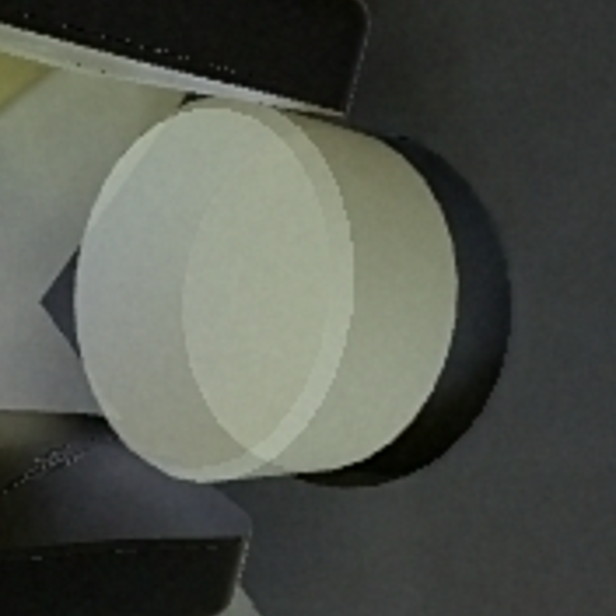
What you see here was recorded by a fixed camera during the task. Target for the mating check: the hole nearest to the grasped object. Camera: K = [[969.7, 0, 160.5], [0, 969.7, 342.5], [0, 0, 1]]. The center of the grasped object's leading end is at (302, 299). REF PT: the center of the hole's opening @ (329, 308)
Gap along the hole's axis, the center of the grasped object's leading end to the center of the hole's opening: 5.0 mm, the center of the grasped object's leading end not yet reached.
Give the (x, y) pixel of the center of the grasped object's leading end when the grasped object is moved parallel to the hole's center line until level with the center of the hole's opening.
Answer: (332, 299)

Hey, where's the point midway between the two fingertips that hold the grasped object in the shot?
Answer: (223, 292)

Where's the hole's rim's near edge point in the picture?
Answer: (511, 306)

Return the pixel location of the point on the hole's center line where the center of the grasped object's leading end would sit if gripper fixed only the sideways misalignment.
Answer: (299, 308)

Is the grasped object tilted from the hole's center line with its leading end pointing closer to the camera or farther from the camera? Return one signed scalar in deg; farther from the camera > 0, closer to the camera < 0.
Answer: -9

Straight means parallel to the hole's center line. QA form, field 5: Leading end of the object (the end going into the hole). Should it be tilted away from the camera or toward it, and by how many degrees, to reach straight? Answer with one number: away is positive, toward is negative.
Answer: 9°

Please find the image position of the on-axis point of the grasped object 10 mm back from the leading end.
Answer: (215, 291)

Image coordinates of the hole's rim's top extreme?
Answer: (327, 126)

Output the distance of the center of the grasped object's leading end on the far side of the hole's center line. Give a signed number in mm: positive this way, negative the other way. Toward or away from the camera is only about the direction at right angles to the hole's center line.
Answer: -0.3

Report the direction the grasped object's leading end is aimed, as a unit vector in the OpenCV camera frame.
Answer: [0.73, 0.03, 0.69]
